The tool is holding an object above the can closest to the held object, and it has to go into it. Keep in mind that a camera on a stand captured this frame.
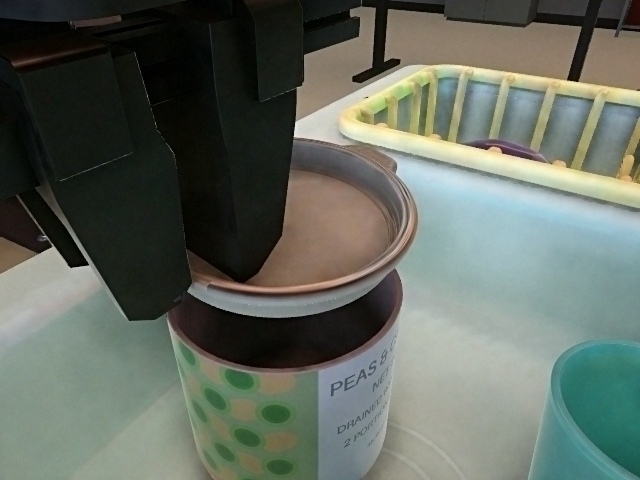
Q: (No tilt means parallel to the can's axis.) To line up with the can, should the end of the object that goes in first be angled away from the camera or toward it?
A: toward
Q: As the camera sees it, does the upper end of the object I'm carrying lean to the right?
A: Yes
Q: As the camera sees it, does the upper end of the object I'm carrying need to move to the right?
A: No
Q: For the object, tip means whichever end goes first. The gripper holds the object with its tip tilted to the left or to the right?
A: The tip is tilted to the left.
